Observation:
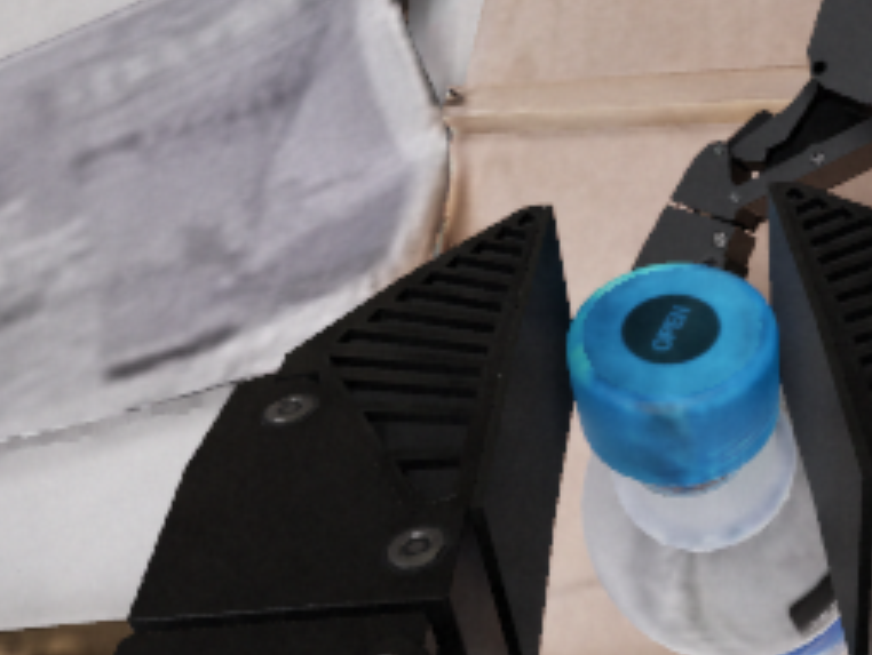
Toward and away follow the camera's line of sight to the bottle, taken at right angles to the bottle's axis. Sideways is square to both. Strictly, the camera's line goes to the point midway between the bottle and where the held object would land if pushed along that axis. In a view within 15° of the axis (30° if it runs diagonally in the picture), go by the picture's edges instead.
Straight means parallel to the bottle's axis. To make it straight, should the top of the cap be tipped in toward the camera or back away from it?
It should be tipped 15 degrees in toward the camera.

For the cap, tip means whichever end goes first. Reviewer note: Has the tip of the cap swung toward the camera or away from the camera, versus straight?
The tip has swung 15° toward the camera.

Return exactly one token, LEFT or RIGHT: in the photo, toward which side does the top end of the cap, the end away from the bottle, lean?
RIGHT
